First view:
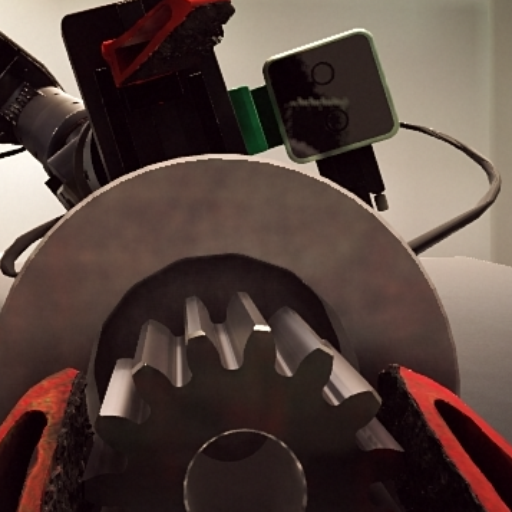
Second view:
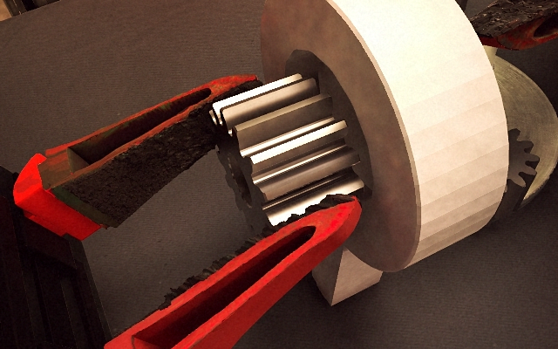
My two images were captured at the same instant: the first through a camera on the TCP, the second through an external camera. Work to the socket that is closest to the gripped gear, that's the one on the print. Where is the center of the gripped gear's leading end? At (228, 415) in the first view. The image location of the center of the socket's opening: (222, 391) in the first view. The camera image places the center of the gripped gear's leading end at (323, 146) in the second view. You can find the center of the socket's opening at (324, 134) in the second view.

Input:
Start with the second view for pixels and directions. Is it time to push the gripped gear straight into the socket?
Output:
No. Shift the gripped gear 3 mm toward the top of the picture and 2 mm toward the viewer. Then slide it straight in.
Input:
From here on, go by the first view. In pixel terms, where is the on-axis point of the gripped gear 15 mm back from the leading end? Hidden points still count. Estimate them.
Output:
(237, 455)
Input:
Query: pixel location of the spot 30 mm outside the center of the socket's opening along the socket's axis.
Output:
(241, 480)
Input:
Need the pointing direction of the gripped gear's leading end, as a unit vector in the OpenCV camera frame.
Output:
[0.02, 0.03, 1.00]
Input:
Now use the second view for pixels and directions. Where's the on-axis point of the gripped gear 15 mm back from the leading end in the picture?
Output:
(274, 166)
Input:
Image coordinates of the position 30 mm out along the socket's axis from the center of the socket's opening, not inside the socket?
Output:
(223, 175)
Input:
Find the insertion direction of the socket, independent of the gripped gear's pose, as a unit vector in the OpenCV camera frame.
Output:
[0.89, -0.38, 0.25]
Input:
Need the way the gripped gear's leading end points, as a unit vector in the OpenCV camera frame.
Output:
[0.89, -0.37, 0.26]
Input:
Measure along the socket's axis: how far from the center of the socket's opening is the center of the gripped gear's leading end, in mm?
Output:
1 mm
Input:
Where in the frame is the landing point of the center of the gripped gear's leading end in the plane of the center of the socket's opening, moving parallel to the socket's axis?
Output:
(325, 145)
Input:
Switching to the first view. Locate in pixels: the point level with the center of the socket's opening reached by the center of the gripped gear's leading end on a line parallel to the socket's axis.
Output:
(227, 413)
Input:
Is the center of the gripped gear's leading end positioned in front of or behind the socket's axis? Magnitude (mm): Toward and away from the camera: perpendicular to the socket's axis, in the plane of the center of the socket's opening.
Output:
Behind, 4 mm
